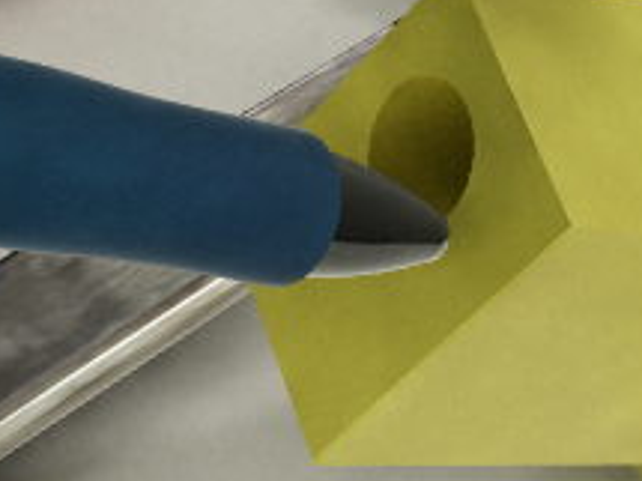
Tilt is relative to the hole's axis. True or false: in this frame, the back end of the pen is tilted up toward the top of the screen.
True
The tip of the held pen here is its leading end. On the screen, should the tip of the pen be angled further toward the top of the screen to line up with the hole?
Yes
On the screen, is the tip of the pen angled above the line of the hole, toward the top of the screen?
No
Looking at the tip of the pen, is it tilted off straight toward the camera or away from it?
Away
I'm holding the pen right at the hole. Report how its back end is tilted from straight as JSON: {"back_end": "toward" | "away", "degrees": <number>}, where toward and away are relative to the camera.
{"back_end": "toward", "degrees": 4}
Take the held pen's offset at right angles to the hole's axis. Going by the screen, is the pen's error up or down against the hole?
The error is down on the screen.
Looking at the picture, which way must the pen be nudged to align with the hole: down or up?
Up
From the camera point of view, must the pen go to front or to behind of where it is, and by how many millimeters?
To behind, 3 mm
